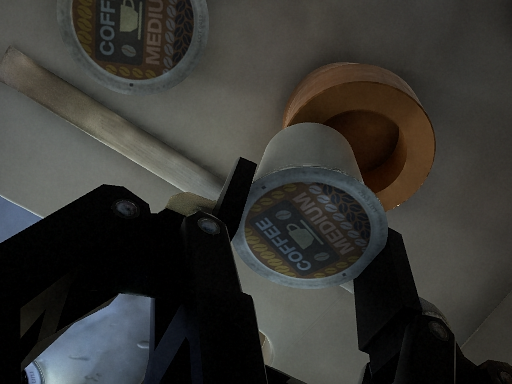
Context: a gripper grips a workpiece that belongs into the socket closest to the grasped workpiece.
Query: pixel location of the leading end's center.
(308, 162)

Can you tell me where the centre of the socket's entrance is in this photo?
(356, 156)

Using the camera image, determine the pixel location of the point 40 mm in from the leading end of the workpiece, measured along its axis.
(307, 224)

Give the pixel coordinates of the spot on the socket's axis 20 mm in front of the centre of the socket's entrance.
(360, 179)

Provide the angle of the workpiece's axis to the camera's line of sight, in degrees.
31°

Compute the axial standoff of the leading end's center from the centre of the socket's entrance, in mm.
10.3 mm

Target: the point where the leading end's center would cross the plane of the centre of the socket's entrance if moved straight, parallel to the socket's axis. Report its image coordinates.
(308, 151)

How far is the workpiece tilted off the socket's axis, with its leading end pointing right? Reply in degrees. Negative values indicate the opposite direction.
0

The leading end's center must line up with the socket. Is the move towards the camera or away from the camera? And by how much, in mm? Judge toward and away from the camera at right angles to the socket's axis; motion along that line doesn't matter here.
Away, 3.8 mm

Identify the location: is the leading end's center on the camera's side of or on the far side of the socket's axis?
Camera's side

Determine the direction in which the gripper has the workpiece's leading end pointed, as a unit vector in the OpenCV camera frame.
[0.11, -0.57, 0.82]

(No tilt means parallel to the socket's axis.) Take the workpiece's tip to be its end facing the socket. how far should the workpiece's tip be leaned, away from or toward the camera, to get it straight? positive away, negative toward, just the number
+4°
